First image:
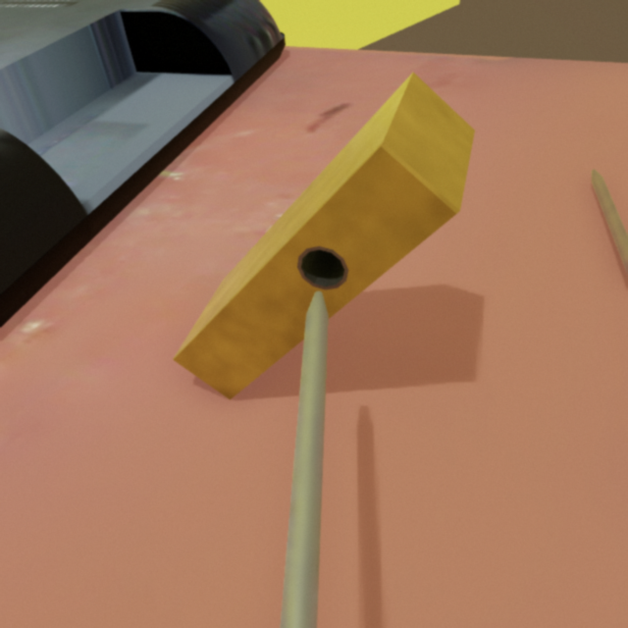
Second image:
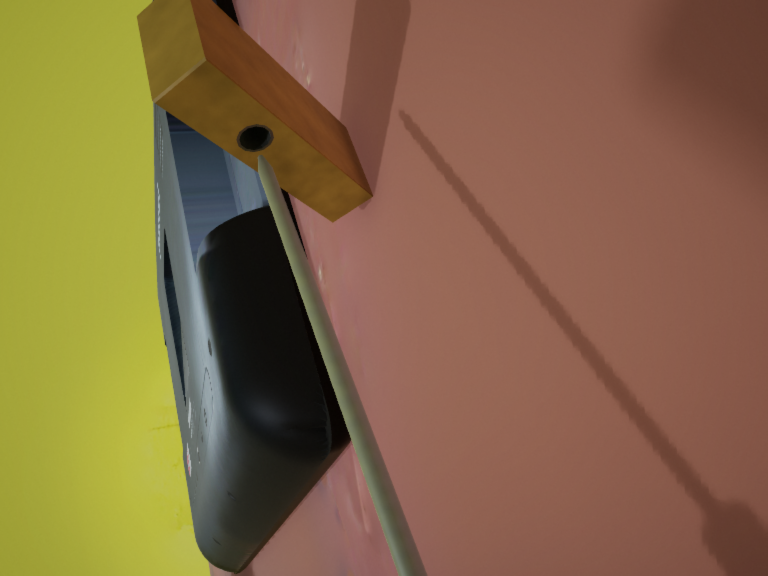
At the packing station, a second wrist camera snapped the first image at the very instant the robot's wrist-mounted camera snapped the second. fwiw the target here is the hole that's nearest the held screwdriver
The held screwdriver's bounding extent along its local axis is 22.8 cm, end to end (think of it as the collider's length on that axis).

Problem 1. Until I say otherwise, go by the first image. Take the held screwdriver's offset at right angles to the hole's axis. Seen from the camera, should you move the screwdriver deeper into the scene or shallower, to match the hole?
Deeper
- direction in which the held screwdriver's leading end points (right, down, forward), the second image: [-0.33, -0.69, 0.64]
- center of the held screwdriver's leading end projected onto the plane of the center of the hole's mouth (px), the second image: (254, 134)
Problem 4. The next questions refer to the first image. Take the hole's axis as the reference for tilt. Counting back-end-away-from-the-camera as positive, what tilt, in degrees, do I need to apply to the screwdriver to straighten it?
7 degrees
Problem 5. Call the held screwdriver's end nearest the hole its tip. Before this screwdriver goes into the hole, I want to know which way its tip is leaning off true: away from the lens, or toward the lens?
Away from the lens
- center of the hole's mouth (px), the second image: (255, 138)
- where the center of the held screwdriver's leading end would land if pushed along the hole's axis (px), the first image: (330, 267)
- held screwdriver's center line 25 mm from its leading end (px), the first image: (312, 385)
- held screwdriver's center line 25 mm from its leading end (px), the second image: (280, 210)
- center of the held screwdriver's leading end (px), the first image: (318, 294)
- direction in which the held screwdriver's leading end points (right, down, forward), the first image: [0.04, -0.61, 0.79]
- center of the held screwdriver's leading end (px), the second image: (260, 157)
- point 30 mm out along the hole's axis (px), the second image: (278, 218)
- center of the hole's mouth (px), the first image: (322, 268)
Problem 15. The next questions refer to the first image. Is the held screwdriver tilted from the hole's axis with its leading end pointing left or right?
left
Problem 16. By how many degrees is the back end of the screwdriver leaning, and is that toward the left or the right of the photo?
11°, toward the right.
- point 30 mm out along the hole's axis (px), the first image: (277, 370)
